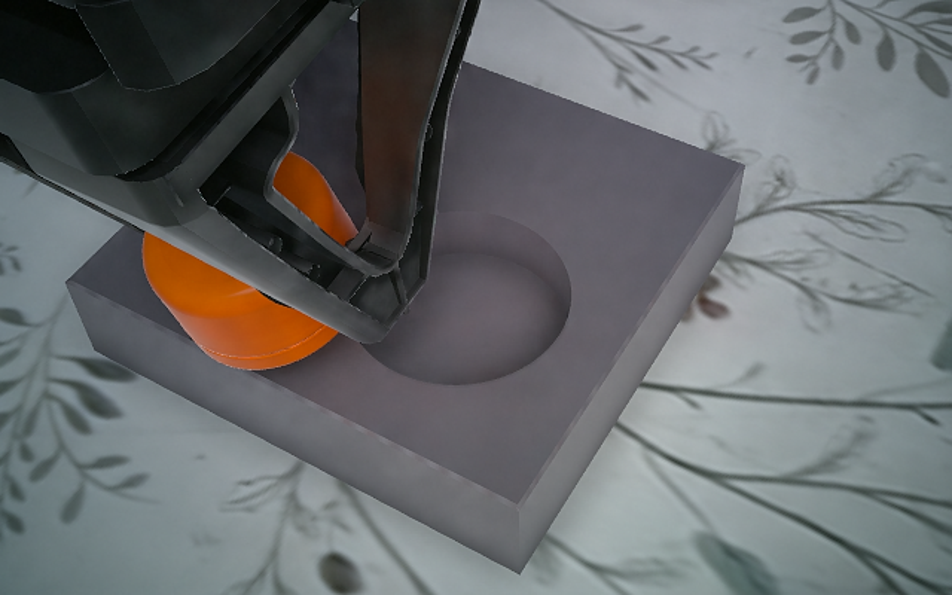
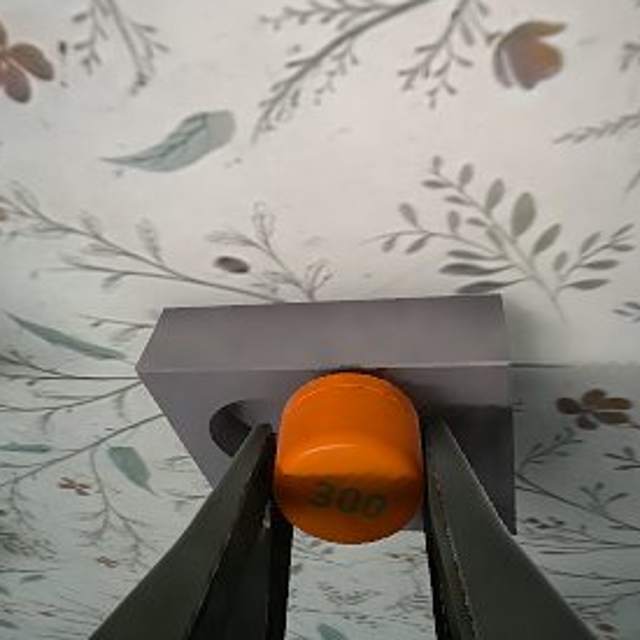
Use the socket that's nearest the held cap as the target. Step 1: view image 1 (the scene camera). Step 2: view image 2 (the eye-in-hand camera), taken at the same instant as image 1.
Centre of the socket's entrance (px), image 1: (458, 293)
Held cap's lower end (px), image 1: (276, 285)
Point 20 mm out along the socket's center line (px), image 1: (452, 207)
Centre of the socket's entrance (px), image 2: (278, 440)
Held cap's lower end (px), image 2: (349, 426)
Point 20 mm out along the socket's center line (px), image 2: (260, 524)
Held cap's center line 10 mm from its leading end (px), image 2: (349, 465)
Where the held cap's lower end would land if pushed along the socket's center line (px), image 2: (352, 400)
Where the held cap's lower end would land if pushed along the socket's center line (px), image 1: (282, 310)

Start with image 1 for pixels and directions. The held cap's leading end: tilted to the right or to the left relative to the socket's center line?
Right

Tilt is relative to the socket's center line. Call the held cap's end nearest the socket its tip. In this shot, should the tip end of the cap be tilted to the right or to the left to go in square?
It should be tilted to the left.

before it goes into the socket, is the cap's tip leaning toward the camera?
no

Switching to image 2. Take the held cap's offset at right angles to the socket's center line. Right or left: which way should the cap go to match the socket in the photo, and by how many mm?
Left, 16.2 mm

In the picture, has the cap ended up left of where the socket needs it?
No
